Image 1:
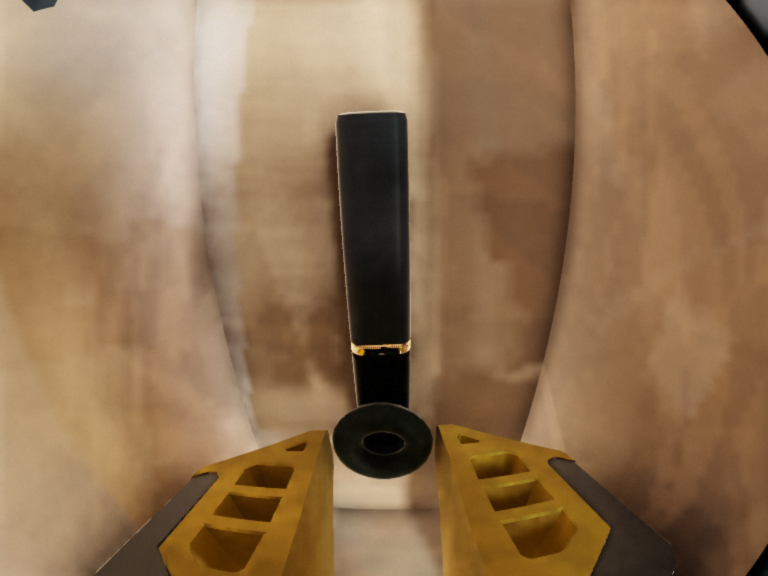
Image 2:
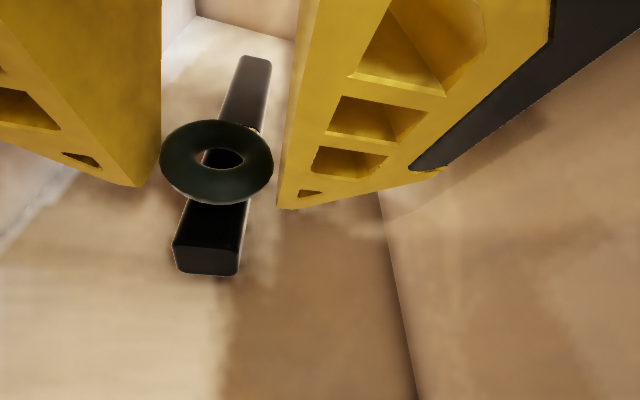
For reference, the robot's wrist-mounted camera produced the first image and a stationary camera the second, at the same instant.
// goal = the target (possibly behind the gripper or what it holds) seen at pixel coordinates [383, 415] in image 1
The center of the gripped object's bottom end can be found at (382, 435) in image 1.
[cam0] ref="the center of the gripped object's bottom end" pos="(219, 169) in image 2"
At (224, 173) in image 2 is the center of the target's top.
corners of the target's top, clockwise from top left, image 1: (352, 347), (408, 345), (407, 464), (364, 465)
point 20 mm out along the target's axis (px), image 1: (385, 472)
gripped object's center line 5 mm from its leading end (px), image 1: (383, 448)
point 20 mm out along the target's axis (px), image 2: (223, 108)
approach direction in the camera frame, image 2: [-0.23, 0.66, 0.72]
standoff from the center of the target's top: 0.0046 m
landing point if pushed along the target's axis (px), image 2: (220, 181)
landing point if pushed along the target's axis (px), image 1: (382, 423)
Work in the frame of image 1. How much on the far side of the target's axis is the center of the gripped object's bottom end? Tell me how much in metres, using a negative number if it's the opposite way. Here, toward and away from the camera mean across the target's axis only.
0.0033
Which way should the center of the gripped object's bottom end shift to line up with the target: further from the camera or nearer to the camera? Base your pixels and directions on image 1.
nearer
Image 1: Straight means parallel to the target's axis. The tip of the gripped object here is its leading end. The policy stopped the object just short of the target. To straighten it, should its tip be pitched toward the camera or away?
Its tip should be pitched toward the camera.
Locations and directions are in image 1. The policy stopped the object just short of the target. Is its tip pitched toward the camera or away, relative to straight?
Its tip is pitched away from the camera.
